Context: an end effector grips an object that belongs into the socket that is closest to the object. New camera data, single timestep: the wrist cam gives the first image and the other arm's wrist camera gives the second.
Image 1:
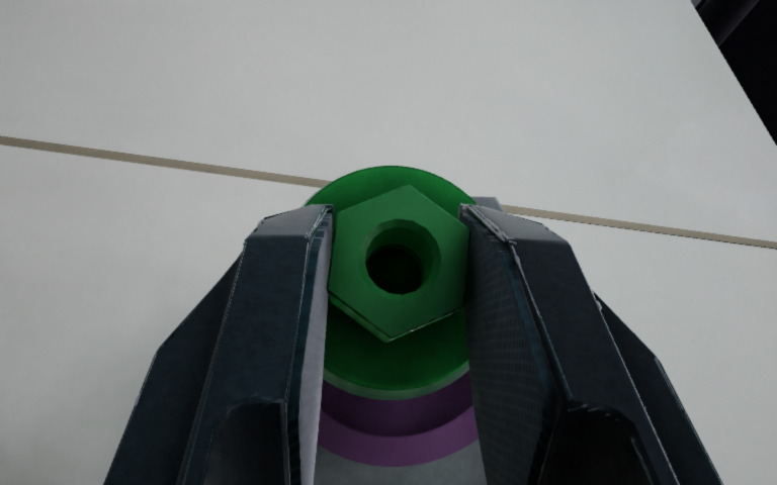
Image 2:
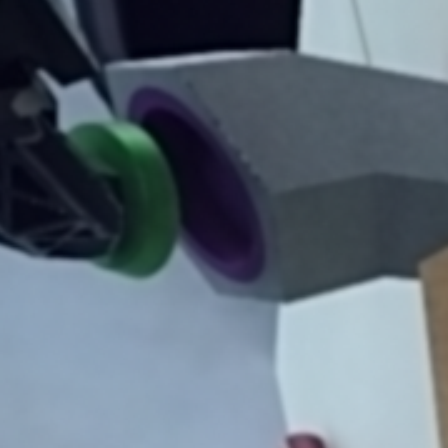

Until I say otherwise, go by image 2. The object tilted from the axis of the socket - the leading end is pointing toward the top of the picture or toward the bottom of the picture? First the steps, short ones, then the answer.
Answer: Leading end at [128, 201]
10 mm back along its center line: [86, 195]
If it were straight, that would be at [88, 209]
The difference has a component of 14.7 px toward the top of the picture
At about 4.46 px/mm, that's 14.7 / 4.46 = 3.3 mm
Its rear end leans asin(3.3 / 10) = 19° that way, so its leading end points toward the bottom of the picture
So: down

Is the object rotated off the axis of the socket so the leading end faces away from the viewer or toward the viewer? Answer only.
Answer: away

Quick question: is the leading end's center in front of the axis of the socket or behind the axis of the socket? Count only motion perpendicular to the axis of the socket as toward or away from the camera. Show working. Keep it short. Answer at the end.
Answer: Image 2: leading end at [128, 201], socket at [196, 188]
Image 1: leading end at [390, 279], socket at [395, 326]
Let g be the gap along the axis, d the offset away from image 2's camera, and s the offset downward in image 2
s ≈ -0.1 mm
In image 2 it looks 16.2 mm out along the axis: 0.91 g + 0.41 d = 16.2
In image 1 it looks 1.9 mm across the axis (right is positive): 0.74 d - 0.68 s = 1.9
Solving: g = 16.7 mm, d = 2.5 mm
So: behind
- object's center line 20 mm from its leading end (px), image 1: [399, 261]
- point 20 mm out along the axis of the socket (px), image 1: [380, 282]
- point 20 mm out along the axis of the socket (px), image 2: [119, 203]
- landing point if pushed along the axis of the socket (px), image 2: [192, 189]
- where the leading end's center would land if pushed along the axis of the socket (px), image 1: [402, 316]

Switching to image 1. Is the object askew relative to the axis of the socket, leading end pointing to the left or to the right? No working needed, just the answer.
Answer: left

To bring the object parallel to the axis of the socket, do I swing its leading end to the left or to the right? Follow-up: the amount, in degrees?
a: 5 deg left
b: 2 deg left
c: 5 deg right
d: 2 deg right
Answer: c
